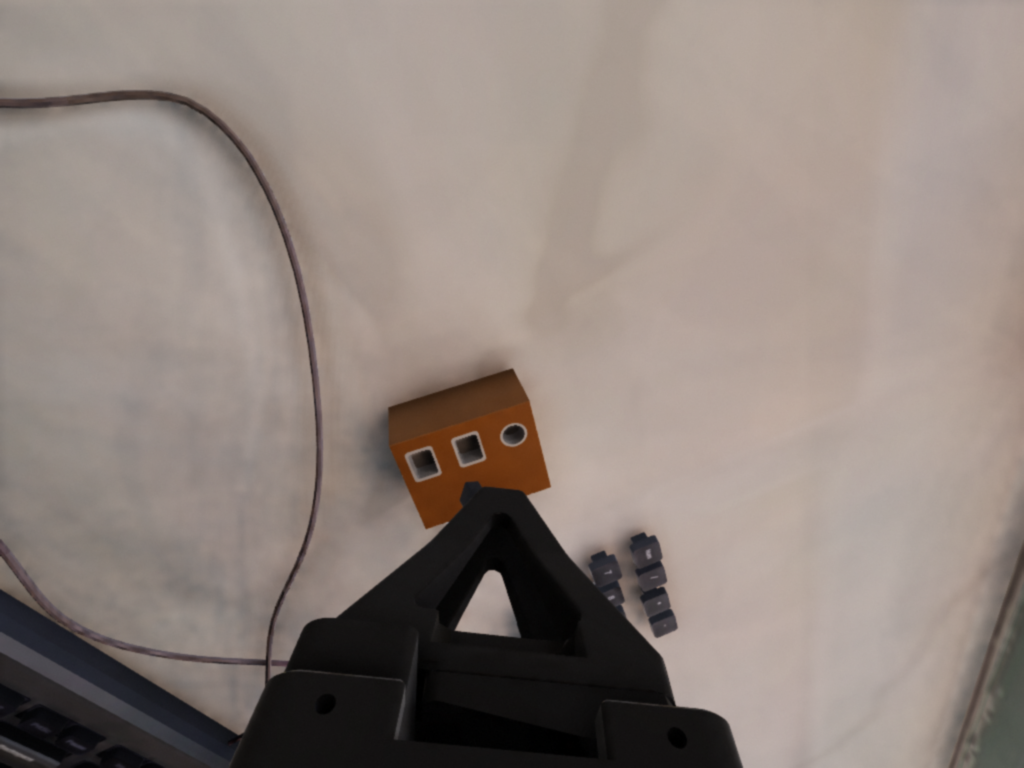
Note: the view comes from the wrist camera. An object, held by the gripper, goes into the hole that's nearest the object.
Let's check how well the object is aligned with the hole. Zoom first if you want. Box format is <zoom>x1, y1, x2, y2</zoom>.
<zoom>400, 390, 530, 520</zoom>
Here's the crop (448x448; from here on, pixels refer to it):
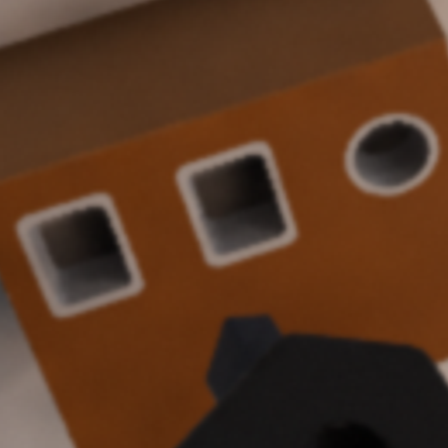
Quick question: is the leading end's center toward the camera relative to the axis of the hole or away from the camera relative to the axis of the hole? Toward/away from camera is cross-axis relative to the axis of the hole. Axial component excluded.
away
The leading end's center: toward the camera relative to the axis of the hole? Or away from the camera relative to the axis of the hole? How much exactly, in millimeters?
away, 2.9 mm
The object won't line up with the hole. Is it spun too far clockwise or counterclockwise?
It's spun 30.8° too far clockwise.
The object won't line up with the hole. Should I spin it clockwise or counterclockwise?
Spin it 30.8° counterclockwise.
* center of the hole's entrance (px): (237, 205)
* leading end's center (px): (238, 349)
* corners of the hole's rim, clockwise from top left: (185, 175), (261, 151), (288, 233), (214, 258)
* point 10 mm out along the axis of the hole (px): (251, 258)
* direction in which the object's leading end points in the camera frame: [-0.45, -0.48, 0.76]
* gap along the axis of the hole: 20.2 mm
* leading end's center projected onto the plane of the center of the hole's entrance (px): (212, 234)
